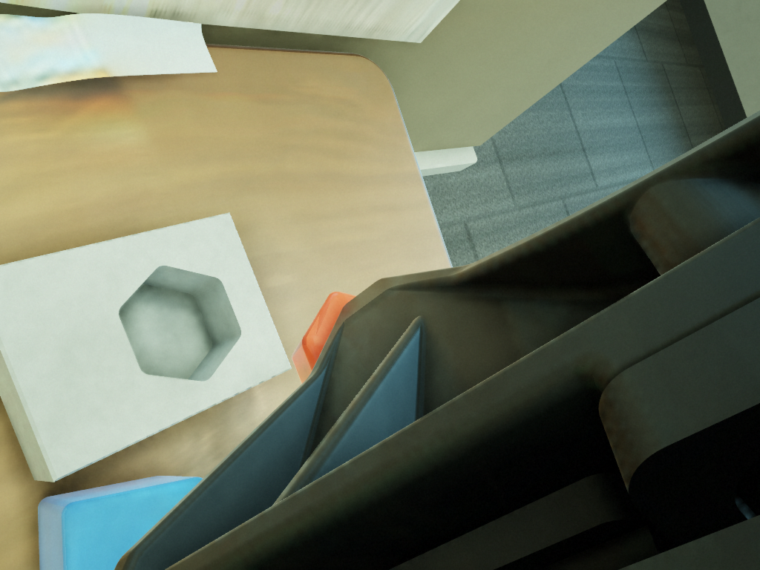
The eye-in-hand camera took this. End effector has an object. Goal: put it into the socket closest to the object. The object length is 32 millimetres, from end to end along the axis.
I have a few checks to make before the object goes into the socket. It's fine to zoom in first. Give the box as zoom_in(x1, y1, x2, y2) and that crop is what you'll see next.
zoom_in(0, 110, 460, 570)
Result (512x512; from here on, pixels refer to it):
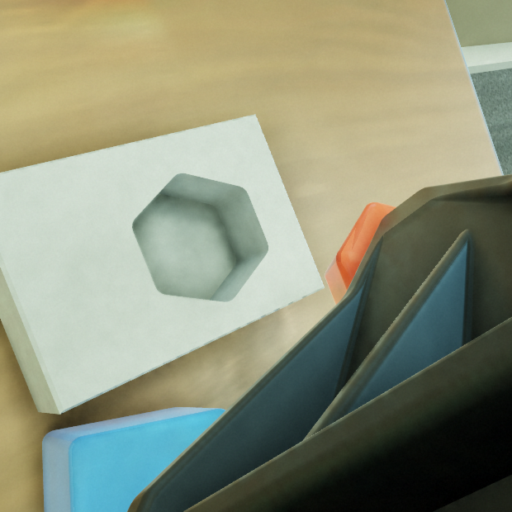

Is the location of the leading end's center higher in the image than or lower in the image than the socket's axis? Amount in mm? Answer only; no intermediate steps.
20.3 mm lower

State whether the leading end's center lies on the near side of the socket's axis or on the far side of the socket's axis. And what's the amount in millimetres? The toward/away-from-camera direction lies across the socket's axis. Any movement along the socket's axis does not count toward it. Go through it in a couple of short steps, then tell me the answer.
Leading end at (353, 280), socket at (204, 237)
Gap along the axis ≈ 24.9 mm
Pushed straight in, it lands at (298, 294)
Its miss has a component of 69.5 px to the far side
Scale that way ≈ 3.95 px/mm
Offset = 69.5 / 3.95 = 17.6 mm
Answer: 17.6 mm to the far side

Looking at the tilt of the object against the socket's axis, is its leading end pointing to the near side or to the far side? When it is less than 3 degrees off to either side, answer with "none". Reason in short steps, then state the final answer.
If it were straight, the object would be seen about 33° from end-on
It's seen about 38° from end-on
Its tail end leans 38 - 33 = 5° to the far side, so its leading end points to the near side
Answer: Near side

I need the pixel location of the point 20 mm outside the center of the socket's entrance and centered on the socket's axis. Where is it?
(240, 219)

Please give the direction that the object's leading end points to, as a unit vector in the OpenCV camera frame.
[-0.67, 0.24, 0.70]
